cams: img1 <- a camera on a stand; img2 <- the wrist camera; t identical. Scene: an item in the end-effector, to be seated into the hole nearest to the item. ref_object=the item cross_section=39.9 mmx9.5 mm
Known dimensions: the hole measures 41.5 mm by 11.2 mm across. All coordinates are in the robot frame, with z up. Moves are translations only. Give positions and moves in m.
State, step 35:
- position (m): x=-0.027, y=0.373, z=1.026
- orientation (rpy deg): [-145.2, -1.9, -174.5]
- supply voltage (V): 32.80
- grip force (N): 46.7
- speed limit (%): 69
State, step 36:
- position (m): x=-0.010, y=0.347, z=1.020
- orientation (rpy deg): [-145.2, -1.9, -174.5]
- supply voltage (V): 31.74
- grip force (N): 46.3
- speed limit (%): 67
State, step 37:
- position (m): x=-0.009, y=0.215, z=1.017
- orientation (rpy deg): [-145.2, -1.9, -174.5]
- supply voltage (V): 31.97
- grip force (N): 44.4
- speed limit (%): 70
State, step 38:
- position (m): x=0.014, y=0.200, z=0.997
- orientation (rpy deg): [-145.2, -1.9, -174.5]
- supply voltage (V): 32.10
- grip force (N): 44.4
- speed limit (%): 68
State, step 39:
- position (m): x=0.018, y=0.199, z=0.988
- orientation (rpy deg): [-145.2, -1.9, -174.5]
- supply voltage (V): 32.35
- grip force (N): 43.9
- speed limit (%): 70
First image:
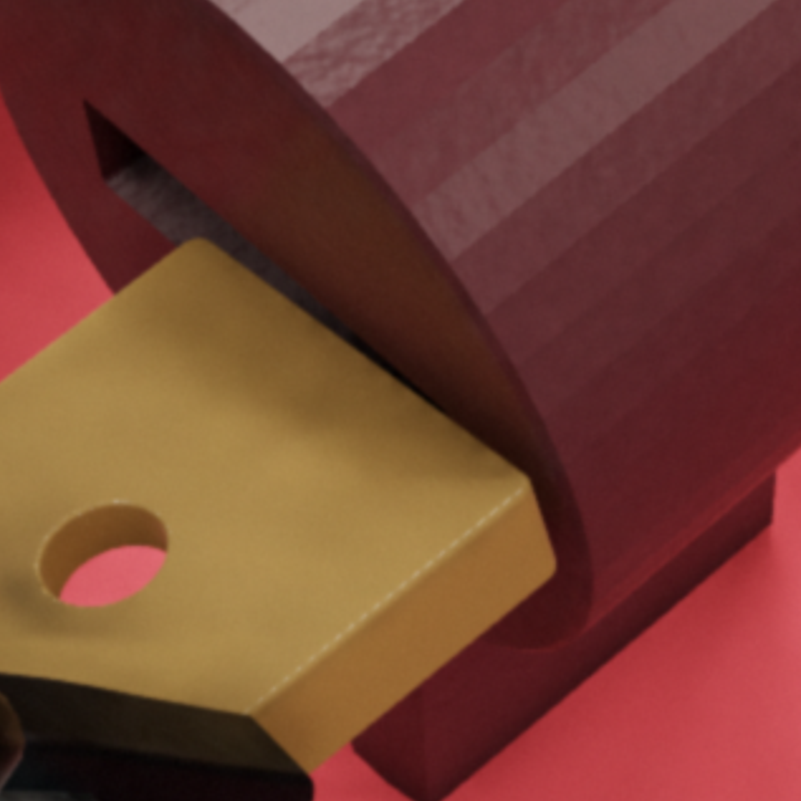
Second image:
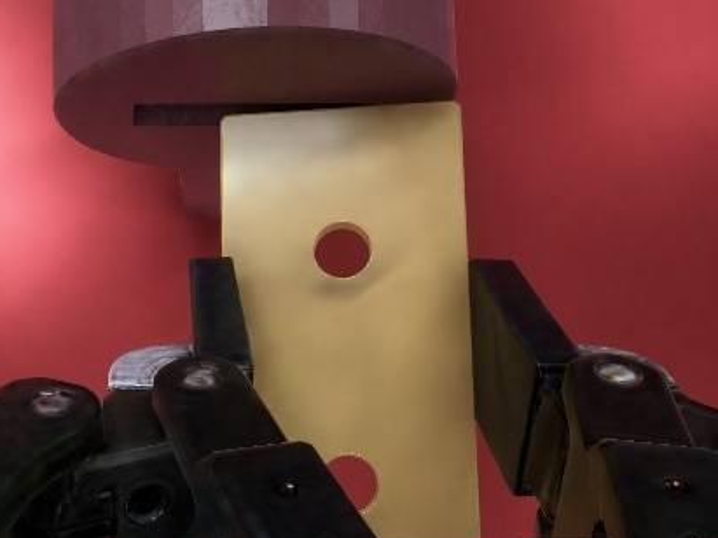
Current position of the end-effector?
x=0.018, y=0.199, z=0.988
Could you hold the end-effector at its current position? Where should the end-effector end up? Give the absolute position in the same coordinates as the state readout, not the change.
x=0.018, y=0.199, z=0.988
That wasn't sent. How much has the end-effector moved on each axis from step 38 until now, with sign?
x=0.004, y=-0.001, z=-0.009
